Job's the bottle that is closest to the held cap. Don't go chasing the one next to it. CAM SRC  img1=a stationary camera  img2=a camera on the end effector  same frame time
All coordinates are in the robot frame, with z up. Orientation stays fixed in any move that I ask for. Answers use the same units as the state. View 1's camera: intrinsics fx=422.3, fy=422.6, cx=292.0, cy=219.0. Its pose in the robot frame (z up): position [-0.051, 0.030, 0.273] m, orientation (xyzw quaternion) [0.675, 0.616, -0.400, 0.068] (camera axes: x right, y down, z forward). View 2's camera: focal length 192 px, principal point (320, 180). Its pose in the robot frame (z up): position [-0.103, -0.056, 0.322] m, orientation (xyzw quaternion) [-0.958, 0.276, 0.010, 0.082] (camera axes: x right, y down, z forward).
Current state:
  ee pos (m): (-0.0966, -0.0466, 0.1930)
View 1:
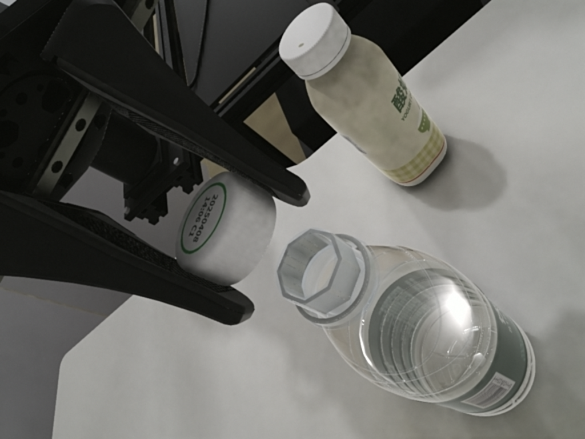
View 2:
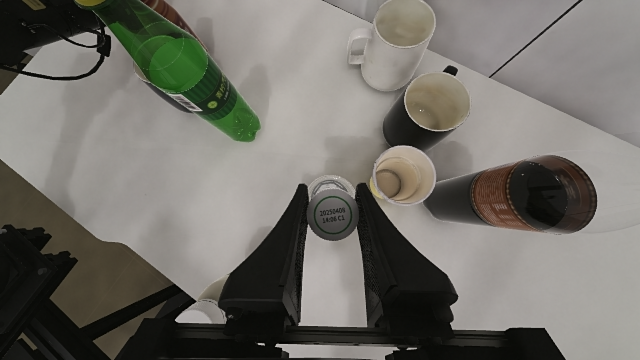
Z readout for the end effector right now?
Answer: 0.1930
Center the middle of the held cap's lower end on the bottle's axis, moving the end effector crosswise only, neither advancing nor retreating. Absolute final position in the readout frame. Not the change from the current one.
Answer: (-0.0929, -0.0371, 0.1930)
